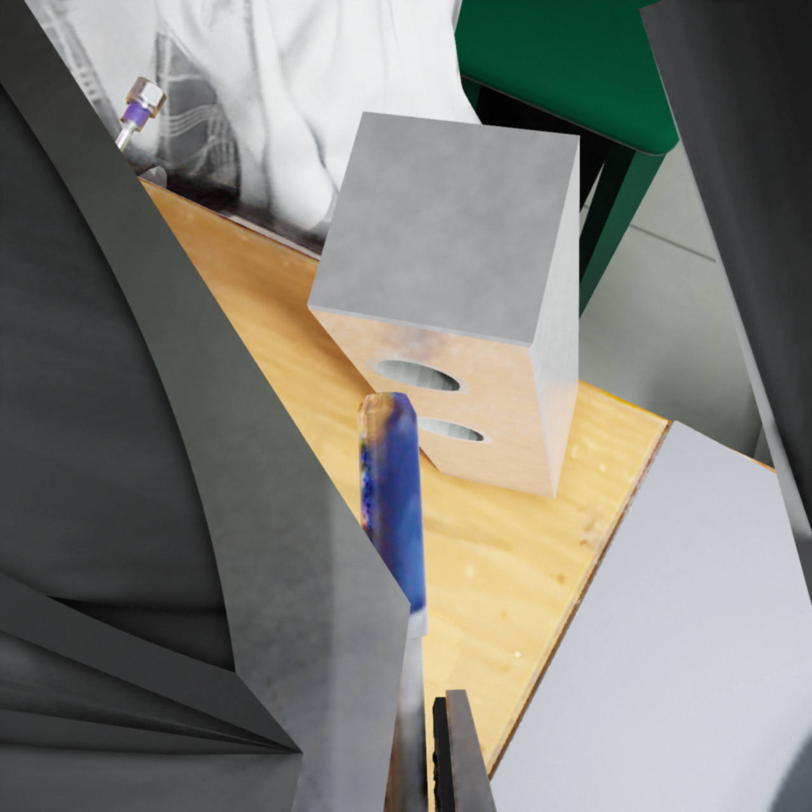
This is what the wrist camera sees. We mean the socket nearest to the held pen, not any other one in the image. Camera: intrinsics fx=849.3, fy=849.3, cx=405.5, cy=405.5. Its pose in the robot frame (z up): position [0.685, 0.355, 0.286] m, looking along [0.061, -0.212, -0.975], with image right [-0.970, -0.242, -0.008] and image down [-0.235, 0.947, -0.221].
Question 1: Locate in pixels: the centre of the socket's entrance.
(417, 376)
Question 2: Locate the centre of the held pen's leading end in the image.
(386, 394)
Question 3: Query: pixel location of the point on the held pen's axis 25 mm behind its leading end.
(391, 521)
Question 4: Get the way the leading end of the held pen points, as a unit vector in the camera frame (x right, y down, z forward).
[-0.04, -0.99, 0.12]
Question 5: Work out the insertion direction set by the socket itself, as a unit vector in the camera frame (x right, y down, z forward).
[0.24, -0.95, 0.21]
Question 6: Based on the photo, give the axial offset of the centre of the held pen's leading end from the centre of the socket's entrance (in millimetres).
5 mm
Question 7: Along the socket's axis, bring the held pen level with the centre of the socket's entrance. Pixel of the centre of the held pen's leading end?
(393, 370)
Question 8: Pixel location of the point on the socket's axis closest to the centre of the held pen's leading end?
(411, 400)
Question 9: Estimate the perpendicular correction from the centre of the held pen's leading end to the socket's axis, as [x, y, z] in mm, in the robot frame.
[-5.1, 0.0, 0.1]
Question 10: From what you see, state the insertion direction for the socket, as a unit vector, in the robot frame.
[0.00, -1.00, 0.00]
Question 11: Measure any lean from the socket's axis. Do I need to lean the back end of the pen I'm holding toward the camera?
Yes.
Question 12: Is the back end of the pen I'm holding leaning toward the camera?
No.
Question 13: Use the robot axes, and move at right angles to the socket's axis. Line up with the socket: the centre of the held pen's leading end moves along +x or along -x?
-x
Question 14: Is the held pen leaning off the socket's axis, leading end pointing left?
Yes
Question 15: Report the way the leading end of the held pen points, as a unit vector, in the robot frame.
[0.28, -0.96, 0.10]
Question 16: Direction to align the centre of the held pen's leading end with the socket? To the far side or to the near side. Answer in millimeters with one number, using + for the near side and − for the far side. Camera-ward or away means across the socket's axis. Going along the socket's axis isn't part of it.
0
